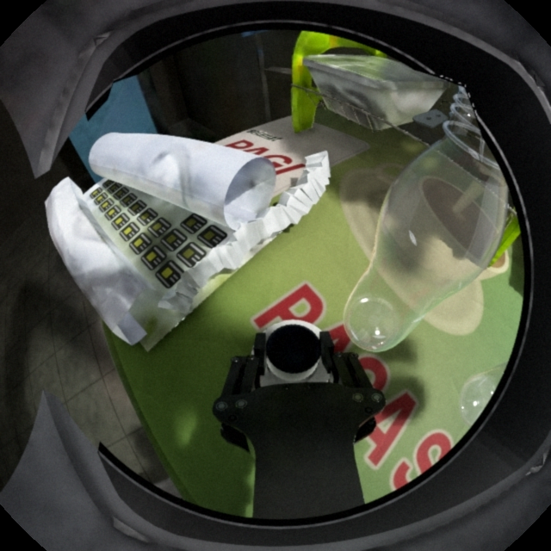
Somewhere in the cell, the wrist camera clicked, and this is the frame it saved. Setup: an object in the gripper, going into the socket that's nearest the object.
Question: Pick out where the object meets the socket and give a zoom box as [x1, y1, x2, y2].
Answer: [240, 300, 350, 410]
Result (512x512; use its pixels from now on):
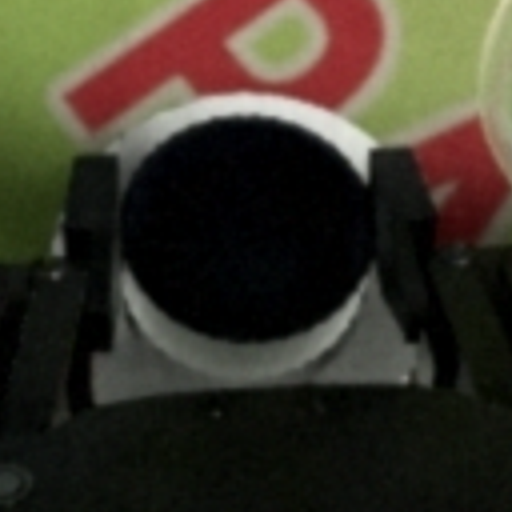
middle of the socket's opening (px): (243, 273)
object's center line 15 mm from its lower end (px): (247, 232)
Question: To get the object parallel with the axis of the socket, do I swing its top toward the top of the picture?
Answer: no
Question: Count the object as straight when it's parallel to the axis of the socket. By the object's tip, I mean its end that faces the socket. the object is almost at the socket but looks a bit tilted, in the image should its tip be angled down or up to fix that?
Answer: its tip should be angled up.
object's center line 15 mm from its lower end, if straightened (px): (242, 249)
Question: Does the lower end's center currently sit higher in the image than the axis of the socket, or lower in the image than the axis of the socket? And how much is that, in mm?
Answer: lower, 1 mm
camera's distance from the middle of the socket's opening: 20.2 cm
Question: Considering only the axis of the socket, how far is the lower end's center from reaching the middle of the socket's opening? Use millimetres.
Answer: Can't tell exactly from nearly end-on: about 0 to 19 mm. A look from the side would help.
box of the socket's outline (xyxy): [116, 155, 368, 396]
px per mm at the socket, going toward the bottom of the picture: 5.6
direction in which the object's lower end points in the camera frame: [0.01, 0.68, 0.74]
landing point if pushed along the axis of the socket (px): (242, 277)
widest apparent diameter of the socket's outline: 253 px
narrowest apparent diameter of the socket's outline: 241 px
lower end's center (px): (242, 270)
